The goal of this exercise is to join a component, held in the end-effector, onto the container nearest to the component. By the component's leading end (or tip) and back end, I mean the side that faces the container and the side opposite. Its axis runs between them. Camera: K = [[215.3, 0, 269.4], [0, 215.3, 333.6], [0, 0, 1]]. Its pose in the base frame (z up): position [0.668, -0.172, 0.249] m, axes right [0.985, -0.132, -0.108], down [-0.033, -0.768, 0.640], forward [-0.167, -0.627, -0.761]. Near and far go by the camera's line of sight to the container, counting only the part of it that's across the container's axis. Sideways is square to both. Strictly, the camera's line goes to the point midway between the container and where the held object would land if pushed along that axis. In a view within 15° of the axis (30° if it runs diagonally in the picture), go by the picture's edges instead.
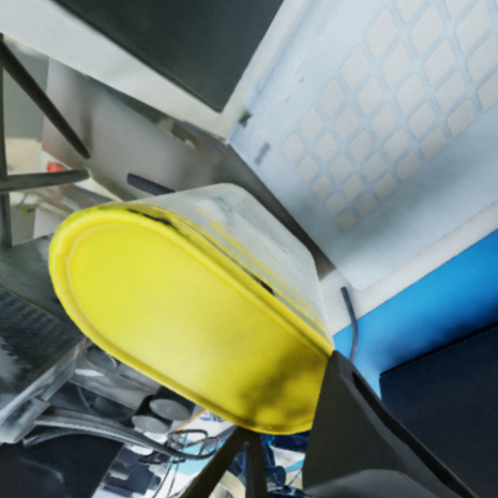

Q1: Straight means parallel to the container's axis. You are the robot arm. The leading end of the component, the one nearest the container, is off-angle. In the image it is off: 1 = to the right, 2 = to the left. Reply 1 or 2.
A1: 1
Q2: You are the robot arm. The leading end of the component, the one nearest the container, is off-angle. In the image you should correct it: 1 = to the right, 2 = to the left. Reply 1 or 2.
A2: 2
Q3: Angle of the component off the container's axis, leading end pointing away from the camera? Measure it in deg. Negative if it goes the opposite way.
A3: 5
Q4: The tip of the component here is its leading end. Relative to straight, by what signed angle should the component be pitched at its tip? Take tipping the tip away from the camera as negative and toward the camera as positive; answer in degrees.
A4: +5°
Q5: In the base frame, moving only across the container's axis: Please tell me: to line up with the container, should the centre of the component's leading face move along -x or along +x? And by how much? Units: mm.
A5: 0 mm
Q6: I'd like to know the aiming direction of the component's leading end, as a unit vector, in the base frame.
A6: [-0.02, -0.10, -0.99]
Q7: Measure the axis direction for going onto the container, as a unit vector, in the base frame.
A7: [0.00, 0.00, -1.00]
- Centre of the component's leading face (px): (217, 343)
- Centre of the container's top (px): (224, 325)
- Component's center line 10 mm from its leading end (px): (212, 354)
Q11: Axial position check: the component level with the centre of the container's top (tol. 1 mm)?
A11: No
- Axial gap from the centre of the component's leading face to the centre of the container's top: 15 mm
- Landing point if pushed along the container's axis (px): (225, 327)
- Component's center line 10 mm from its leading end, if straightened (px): (212, 356)
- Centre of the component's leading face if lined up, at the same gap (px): (217, 342)
